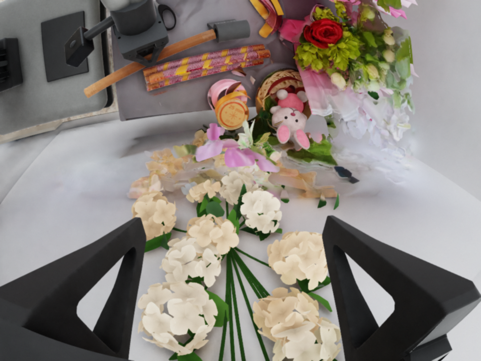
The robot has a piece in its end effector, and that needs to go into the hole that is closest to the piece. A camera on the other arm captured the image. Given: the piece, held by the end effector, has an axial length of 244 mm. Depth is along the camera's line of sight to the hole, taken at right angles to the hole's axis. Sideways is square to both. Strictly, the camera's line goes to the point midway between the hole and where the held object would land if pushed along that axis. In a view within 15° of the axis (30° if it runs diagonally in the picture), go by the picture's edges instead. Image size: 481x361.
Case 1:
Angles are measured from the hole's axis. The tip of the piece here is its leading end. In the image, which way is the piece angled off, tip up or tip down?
Tip up
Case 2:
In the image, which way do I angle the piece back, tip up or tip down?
Tip down
